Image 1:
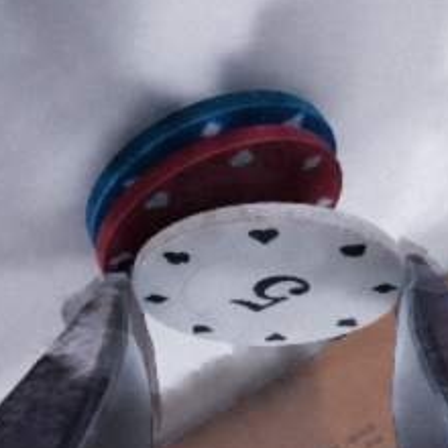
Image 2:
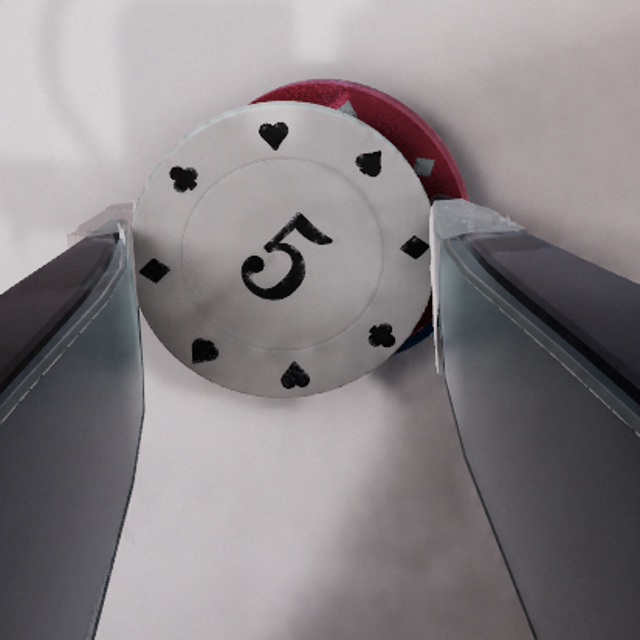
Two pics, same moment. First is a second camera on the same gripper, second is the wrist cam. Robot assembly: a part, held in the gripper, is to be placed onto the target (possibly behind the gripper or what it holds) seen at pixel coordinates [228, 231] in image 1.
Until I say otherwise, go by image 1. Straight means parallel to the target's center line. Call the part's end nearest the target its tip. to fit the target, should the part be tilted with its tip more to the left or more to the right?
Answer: left
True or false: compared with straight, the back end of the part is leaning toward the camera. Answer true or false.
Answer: true
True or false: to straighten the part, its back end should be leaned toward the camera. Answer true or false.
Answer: false
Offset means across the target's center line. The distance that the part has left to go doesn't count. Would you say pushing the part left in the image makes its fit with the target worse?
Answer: No
